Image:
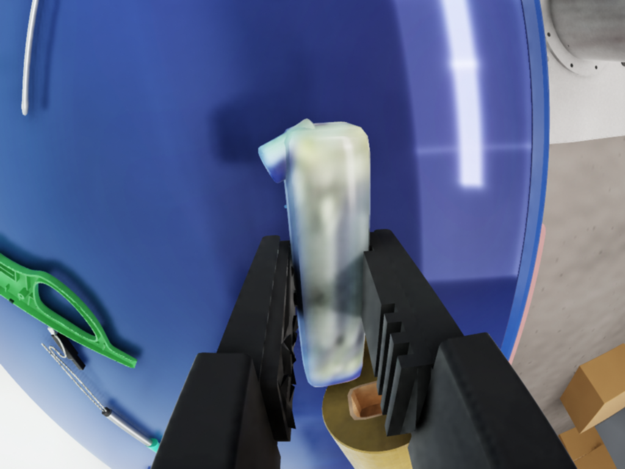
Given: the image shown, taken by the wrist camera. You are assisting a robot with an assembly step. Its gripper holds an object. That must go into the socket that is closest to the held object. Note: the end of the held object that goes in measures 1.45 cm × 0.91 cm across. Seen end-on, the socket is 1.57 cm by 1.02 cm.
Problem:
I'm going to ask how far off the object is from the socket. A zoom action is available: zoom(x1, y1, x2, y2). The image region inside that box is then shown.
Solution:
zoom(110, 129, 450, 469)
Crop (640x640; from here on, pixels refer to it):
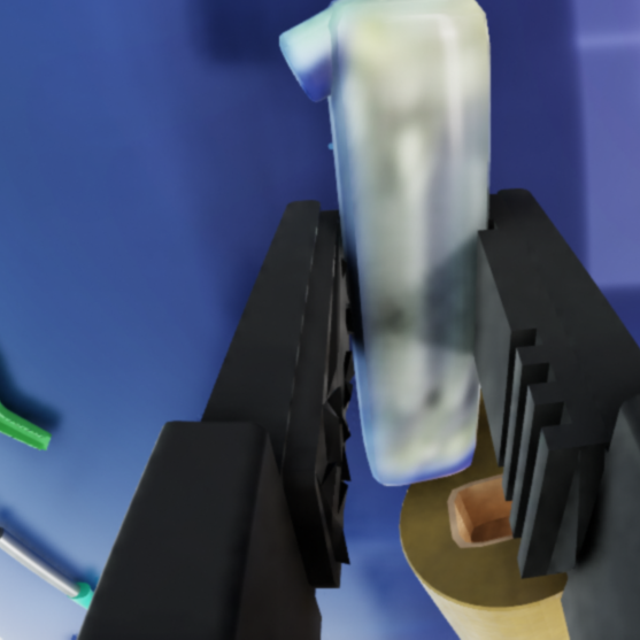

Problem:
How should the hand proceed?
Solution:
Tilt the object's rear end 15° left, pivoting on its leading end. Twist it 9° clockwise, as seen from its rear end. Move the object 9.5 mm right and 6.7 mm towards the camera. Then guide it straight in.

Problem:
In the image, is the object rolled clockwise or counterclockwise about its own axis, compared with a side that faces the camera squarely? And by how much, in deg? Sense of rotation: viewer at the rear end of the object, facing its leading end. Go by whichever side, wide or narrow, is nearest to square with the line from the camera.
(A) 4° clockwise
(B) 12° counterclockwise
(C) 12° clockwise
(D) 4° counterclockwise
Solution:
B

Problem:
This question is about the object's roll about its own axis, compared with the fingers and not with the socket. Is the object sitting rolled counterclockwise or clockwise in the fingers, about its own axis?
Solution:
counterclockwise

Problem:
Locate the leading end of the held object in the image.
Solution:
(419, 463)

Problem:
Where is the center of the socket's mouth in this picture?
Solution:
(509, 504)

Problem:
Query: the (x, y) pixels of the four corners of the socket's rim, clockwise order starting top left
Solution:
(452, 490), (554, 462), (571, 518), (460, 547)

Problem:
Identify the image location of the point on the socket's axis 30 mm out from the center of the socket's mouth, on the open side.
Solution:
(463, 365)

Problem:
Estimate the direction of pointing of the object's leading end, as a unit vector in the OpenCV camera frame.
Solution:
[0.06, 0.90, 0.44]

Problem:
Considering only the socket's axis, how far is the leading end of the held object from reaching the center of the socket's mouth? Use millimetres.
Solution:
8.7 mm

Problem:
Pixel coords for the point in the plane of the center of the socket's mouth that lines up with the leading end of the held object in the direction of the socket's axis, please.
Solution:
(435, 495)

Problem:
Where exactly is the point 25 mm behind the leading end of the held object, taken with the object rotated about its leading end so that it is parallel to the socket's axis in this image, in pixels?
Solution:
(360, 337)

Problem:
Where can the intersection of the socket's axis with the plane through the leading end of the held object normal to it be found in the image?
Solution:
(498, 472)
